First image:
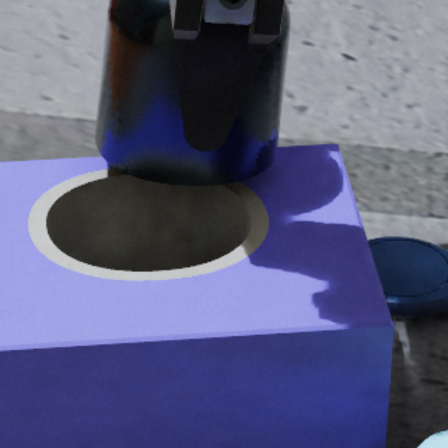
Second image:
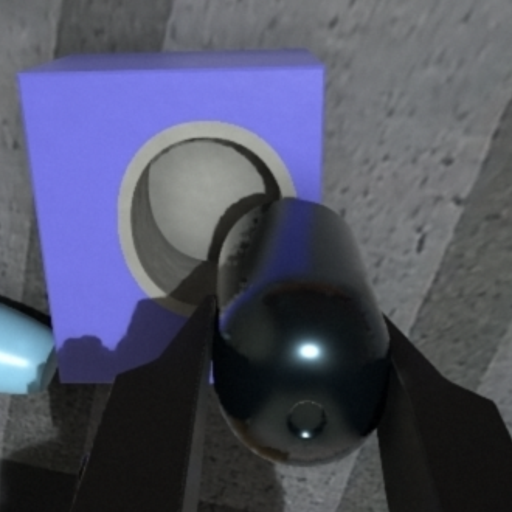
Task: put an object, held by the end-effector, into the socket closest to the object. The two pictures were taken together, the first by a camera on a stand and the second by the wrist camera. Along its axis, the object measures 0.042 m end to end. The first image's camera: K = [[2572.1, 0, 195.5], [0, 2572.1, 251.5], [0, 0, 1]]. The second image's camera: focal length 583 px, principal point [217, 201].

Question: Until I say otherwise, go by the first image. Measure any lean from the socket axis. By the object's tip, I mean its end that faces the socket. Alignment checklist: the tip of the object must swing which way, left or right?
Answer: right

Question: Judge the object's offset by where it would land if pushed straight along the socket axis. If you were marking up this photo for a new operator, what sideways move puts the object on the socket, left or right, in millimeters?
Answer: Left, 7 mm

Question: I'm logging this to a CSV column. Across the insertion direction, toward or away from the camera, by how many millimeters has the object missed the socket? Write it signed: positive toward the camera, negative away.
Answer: -19
